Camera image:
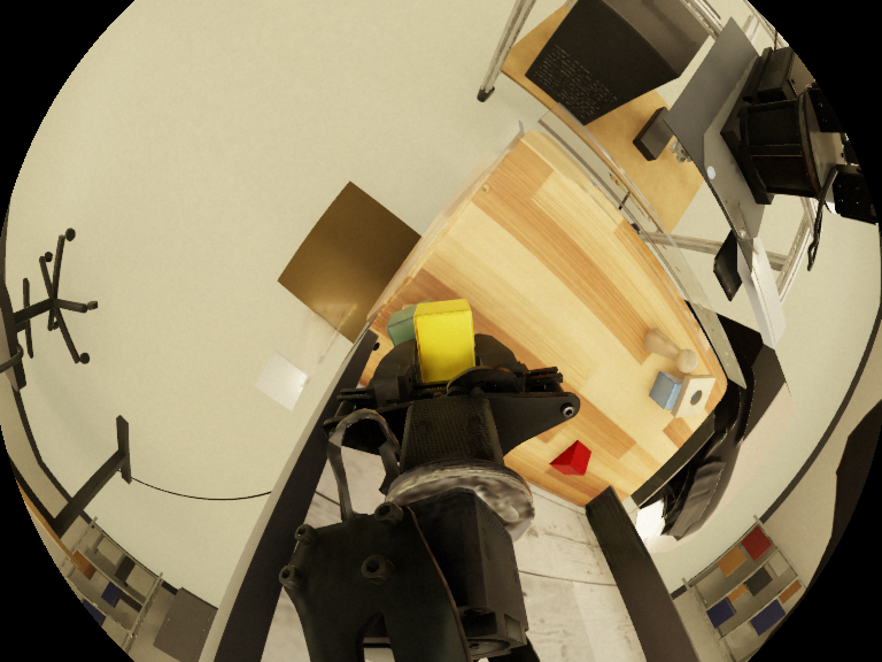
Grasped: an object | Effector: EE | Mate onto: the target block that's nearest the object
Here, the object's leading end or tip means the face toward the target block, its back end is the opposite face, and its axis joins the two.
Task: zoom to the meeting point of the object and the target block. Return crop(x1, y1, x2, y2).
crop(350, 250, 530, 430)
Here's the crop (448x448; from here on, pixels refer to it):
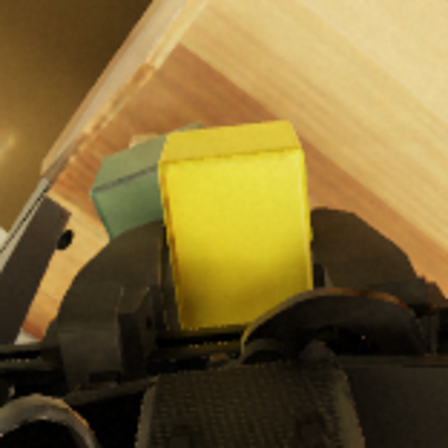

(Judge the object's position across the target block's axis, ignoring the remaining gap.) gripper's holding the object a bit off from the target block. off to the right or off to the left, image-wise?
to the right

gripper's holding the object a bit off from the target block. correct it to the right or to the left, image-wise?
to the left

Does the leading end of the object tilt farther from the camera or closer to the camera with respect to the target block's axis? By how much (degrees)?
3° farther

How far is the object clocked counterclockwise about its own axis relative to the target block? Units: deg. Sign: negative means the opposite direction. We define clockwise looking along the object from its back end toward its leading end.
-13

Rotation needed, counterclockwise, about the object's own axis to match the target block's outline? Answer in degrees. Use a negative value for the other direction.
13

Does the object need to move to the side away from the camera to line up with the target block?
No

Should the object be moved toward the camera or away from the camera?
toward the camera

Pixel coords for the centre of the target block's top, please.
(167, 227)

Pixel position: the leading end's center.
(243, 252)

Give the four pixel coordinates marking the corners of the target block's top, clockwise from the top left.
(85, 191), (203, 148), (246, 261), (133, 299)

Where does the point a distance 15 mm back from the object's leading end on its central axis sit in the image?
(245, 276)

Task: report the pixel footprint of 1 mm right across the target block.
4.3

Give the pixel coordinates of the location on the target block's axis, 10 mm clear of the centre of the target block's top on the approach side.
(165, 243)

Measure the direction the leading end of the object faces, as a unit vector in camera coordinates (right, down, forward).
[0.00, -0.28, 0.96]

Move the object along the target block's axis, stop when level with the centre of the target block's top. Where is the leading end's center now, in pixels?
(243, 247)
